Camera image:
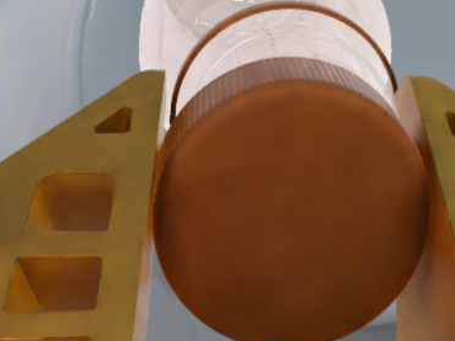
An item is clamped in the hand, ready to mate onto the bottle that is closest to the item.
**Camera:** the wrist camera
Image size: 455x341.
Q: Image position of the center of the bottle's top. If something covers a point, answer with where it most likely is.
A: [295, 144]
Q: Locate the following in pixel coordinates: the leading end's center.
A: [285, 183]
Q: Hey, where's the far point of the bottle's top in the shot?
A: [322, 243]
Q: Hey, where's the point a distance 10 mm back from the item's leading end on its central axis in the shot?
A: [292, 210]
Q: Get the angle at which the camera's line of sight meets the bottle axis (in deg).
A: 22.3
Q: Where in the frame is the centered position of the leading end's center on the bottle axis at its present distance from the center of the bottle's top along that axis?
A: [297, 152]
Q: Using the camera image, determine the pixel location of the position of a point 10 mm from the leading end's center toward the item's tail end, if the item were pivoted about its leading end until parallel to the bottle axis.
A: [292, 212]
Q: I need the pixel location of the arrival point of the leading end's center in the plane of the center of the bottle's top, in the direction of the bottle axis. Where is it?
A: [283, 174]
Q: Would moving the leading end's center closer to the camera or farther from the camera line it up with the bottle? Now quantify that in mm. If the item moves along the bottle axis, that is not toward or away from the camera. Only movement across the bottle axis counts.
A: 4.3 mm closer
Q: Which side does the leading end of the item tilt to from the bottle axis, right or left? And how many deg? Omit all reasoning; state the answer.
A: 0.5° left
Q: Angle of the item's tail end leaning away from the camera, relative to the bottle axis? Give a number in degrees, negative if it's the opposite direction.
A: -1.4
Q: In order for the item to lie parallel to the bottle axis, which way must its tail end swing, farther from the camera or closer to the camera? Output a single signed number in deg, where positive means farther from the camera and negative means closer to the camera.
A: 1.4
